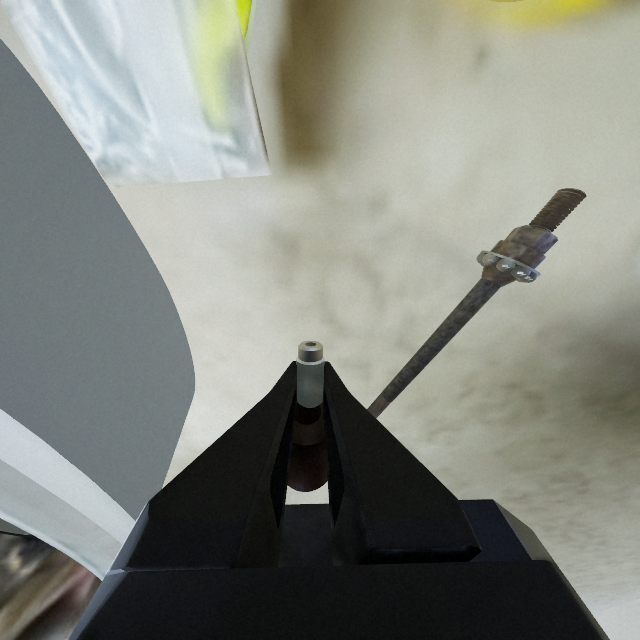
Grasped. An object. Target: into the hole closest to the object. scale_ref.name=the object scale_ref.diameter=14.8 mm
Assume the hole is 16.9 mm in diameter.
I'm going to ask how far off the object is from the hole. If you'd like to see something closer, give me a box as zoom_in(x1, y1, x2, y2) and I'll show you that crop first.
zoom_in(240, 340, 370, 470)
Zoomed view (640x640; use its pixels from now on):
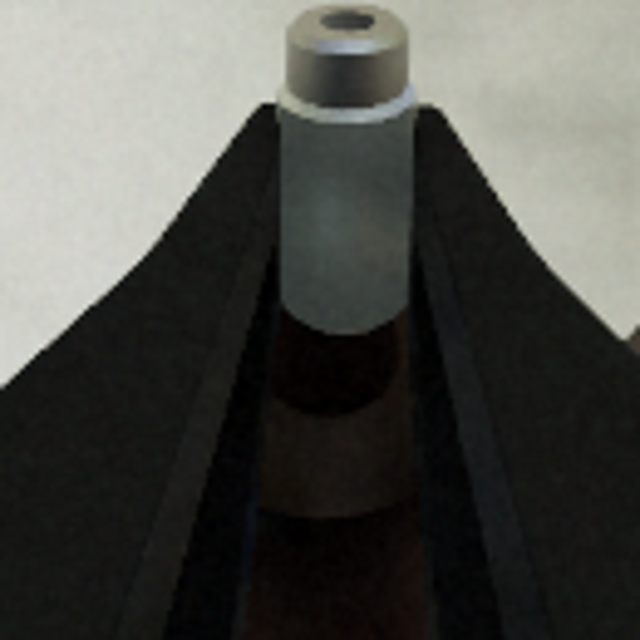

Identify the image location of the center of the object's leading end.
(345,302)

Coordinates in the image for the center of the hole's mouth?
(329,349)

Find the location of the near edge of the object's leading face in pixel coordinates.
(345,345)

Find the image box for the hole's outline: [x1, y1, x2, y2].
[257, 291, 401, 416]

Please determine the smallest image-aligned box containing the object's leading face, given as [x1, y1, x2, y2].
[283, 265, 406, 344]

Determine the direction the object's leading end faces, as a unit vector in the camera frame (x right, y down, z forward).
[-0.02, 0.97, 0.23]

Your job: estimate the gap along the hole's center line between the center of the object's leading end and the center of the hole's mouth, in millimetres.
8 mm

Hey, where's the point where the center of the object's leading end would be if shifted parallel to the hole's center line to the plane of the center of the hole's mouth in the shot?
(344,352)

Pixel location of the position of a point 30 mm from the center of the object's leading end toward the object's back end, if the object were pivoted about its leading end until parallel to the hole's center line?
(348,89)

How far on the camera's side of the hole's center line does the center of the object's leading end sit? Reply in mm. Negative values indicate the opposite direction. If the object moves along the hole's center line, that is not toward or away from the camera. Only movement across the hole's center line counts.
0

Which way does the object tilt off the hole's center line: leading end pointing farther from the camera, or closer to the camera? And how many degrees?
closer, 13°
